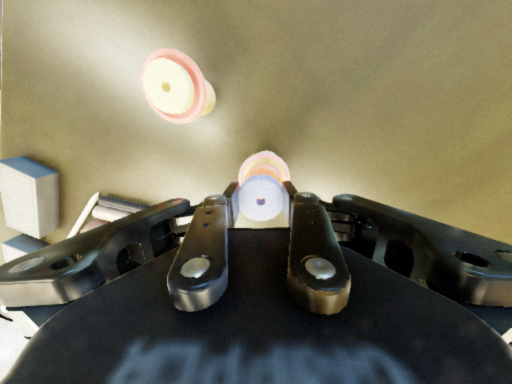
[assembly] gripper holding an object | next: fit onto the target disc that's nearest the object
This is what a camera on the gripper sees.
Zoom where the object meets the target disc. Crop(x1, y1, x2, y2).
crop(220, 140, 320, 240)
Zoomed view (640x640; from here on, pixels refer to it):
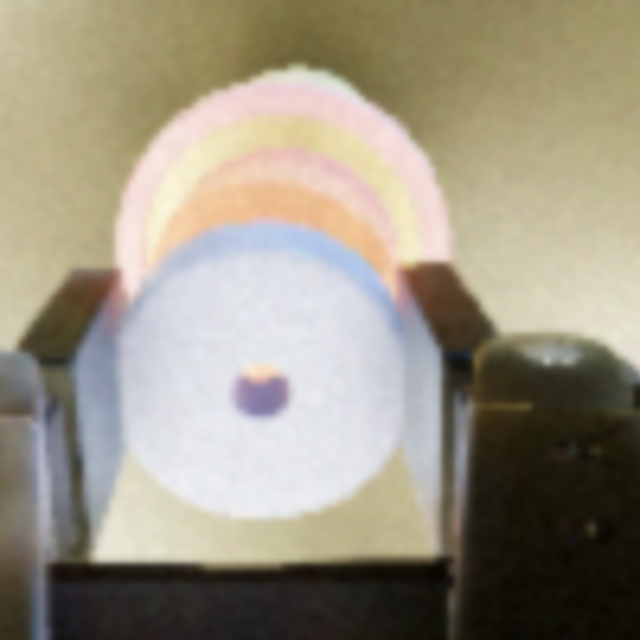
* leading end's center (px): [261, 354]
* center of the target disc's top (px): [271, 306]
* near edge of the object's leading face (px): [279, 217]
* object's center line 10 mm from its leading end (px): [261, 389]
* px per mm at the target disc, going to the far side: 6.4
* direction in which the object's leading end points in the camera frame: [0.02, -0.40, 0.91]
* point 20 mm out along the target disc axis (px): [263, 369]
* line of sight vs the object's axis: 25.1°
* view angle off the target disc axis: 23.5°
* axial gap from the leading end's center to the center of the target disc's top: 16 mm
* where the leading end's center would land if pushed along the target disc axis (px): [268, 306]
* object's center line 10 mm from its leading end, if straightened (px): [256, 390]
